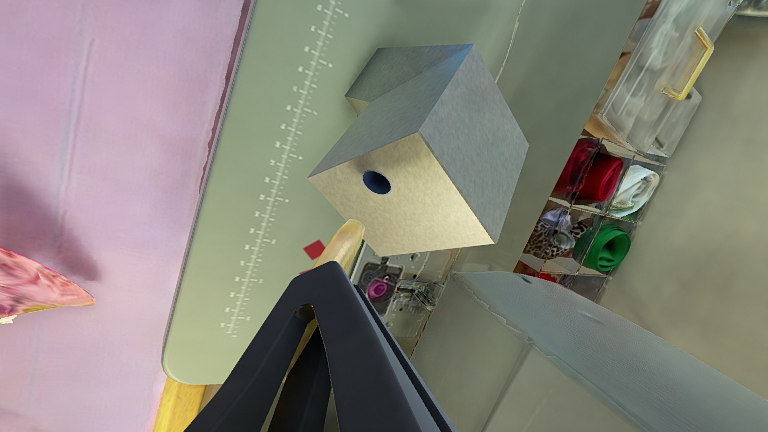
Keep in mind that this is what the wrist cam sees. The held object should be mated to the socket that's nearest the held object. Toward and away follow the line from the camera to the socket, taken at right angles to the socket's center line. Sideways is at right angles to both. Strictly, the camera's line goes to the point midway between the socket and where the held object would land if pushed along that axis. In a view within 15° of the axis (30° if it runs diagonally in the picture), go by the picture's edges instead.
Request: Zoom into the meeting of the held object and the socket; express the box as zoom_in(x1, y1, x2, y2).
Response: zoom_in(290, 160, 420, 290)
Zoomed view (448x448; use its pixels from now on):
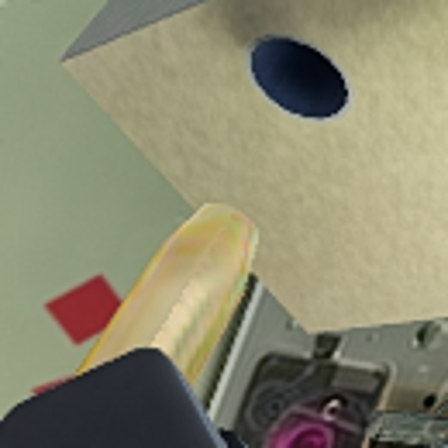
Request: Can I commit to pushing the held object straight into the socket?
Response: Not yet. Swing the held object's rear end 2.6° to the near side, pivoting on its leading end. Shift the held object 2 mm left and 4 mm to the near side. Then guide it straight in.
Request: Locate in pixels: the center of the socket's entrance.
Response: (298, 79)
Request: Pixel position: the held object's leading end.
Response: (233, 217)
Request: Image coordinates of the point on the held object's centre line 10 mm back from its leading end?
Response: (183, 300)
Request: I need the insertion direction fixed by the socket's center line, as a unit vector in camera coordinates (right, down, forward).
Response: [0.42, -0.70, 0.57]
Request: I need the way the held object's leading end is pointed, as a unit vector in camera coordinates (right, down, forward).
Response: [0.42, -0.74, 0.53]
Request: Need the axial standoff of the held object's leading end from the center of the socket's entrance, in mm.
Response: 15 mm
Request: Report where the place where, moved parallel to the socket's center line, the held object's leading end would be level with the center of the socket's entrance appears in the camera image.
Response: (301, 113)
